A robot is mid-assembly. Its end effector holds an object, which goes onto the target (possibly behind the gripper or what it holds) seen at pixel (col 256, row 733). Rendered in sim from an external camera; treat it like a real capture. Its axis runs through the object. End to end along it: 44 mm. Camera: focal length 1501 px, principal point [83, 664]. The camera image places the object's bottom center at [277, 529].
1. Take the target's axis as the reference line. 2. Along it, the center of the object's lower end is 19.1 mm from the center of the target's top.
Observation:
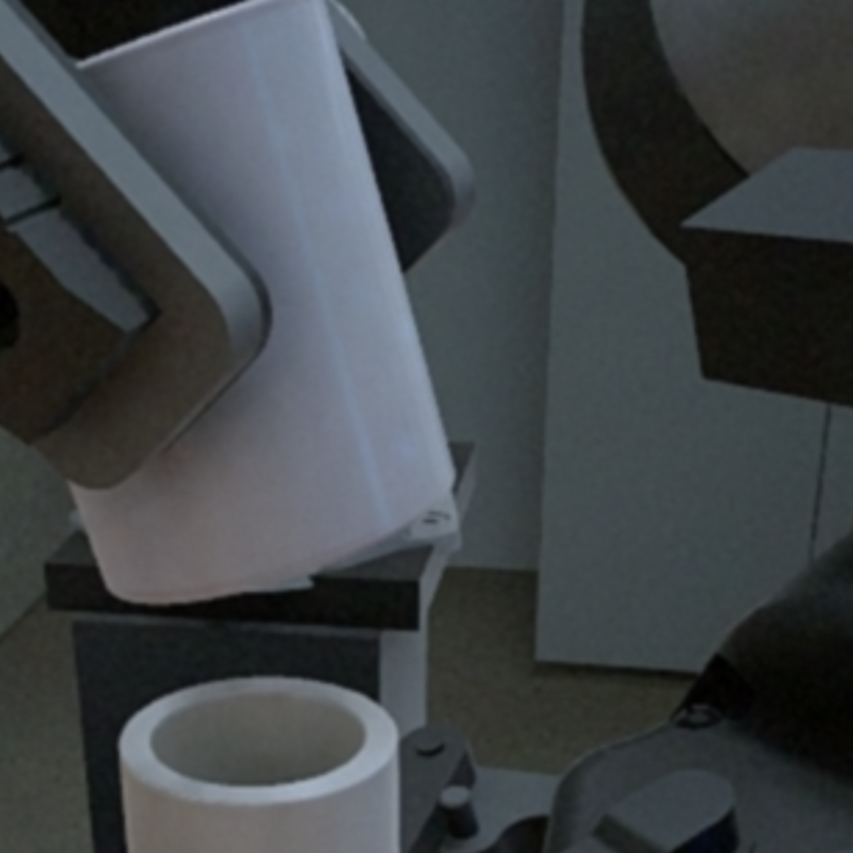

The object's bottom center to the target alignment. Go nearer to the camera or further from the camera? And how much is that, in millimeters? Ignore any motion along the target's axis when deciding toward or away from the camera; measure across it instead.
nearer, 4.7 mm
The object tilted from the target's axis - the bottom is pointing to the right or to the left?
right
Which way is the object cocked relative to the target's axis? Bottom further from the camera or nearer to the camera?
nearer
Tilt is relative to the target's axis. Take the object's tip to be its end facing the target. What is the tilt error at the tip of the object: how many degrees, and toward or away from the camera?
4.1° toward the camera
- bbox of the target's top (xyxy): [119, 674, 399, 803]
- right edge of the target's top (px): [399, 729]
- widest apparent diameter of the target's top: 281 px
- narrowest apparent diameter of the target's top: 127 px
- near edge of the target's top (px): [258, 803]
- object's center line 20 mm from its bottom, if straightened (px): [270, 316]
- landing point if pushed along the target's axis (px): [283, 711]
